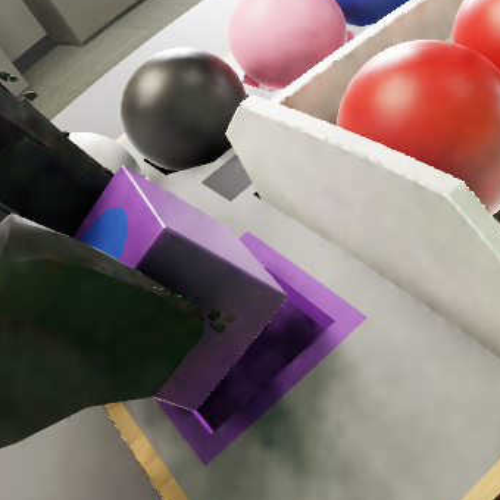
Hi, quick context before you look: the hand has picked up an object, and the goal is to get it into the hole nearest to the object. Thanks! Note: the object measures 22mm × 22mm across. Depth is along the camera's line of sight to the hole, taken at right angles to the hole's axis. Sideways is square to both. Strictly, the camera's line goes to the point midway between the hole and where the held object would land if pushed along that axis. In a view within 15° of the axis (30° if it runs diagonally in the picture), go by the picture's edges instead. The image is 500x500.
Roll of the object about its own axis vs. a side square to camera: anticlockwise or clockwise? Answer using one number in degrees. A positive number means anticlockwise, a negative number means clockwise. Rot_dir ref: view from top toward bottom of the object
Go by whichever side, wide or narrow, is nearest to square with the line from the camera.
-20
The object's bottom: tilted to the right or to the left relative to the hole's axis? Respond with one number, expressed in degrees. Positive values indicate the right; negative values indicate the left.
21
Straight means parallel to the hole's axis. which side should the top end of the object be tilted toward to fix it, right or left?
right
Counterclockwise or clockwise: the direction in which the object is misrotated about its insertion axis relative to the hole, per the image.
clockwise
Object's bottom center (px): (214, 315)
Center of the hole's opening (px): (228, 333)
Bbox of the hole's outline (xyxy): [138, 250, 335, 435]
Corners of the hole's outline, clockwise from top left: (138, 342), (244, 250), (335, 323), (209, 435)
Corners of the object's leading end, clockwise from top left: (229, 227), (291, 298), (196, 414), (154, 328)
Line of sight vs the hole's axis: 43°
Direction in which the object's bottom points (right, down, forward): [0.71, 0.30, 0.63]
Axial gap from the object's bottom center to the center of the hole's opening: 5.7 mm
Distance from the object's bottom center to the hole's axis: 0.4 mm
